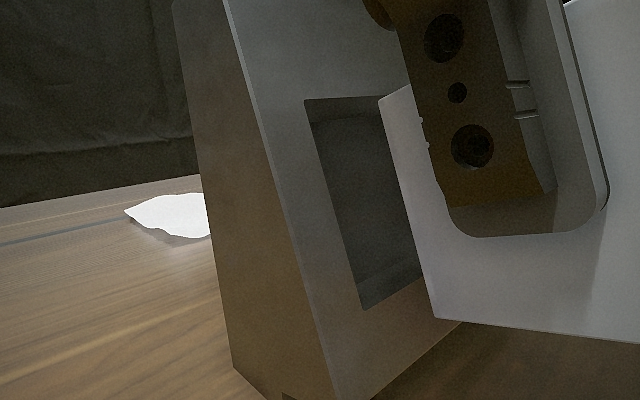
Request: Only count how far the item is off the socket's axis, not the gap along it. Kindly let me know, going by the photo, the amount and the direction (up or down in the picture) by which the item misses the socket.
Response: Down, 5.0 mm

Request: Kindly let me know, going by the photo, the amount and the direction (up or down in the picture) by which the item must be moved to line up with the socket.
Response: Up, 5.0 mm

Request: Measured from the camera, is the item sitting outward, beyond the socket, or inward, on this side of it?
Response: Outward

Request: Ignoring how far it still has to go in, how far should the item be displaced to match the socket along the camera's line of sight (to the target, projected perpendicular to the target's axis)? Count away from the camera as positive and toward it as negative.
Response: -9.3 mm

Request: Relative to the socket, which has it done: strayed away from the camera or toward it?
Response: away
